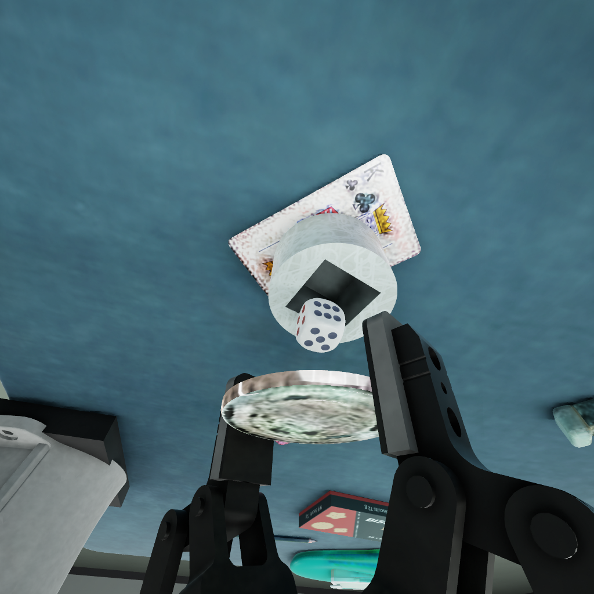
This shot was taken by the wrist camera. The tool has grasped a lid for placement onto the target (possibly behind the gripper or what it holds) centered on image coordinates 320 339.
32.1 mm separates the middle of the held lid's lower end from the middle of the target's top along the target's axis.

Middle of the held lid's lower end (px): (313, 409)
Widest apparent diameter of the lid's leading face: 184 px
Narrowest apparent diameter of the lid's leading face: 64 px
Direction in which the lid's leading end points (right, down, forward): [0.03, -0.78, 0.63]
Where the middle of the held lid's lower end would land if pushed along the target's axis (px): (311, 339)
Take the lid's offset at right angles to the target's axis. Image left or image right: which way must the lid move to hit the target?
Image right
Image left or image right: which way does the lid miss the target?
Image left
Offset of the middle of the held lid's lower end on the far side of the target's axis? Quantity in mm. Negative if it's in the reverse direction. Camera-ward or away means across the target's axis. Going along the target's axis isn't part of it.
-0.3
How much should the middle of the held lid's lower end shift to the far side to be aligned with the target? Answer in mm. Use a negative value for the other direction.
0.3
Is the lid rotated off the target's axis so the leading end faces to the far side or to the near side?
Near side
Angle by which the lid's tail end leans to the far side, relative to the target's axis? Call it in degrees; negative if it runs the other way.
12
